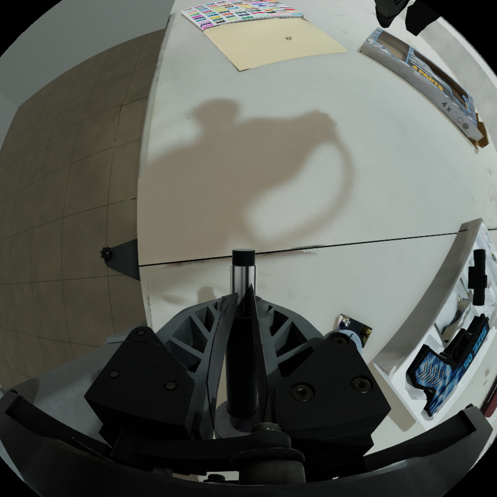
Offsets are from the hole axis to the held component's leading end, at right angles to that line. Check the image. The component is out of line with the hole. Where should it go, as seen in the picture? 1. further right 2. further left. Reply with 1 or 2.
1
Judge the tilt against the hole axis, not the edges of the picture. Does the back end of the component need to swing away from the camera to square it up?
No
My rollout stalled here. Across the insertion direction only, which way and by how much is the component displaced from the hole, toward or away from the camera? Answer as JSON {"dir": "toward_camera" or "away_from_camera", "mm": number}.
{"dir": "away_from_camera", "mm": 3}
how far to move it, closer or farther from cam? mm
closer, 3 mm
